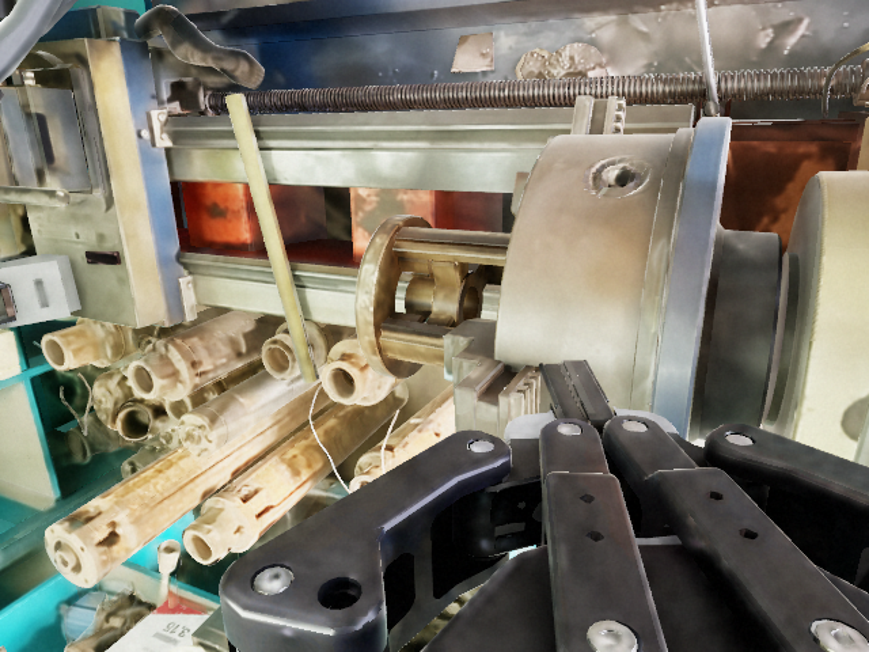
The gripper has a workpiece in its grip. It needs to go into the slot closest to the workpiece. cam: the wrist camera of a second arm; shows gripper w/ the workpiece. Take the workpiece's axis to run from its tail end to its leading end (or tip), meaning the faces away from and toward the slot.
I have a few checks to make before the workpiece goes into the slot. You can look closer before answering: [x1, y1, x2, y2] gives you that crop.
[0, 230, 140, 370]
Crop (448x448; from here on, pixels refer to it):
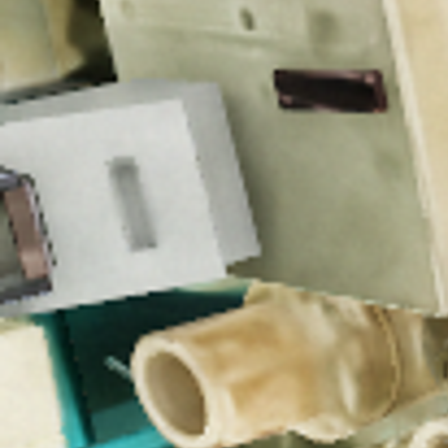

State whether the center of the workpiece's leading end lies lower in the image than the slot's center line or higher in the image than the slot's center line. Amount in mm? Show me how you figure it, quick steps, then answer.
Leading end at [29, 227], slot at [28, 221]
Gap along the axis ≈ 10.7 mm
Pushed straight in, it lands at [30, 222]
Its miss has a component of 0.8 px toward the bottom of the picture
Scale that way ≈ 2.45 px/mm
Offset = 0.8 / 2.45 = 0.3 mm
=> lower, 0.3 mm

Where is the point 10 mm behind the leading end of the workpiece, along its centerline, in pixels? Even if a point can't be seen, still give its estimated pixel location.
[26, 232]

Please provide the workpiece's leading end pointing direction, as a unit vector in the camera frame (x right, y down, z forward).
[-0.46, -0.23, 0.86]
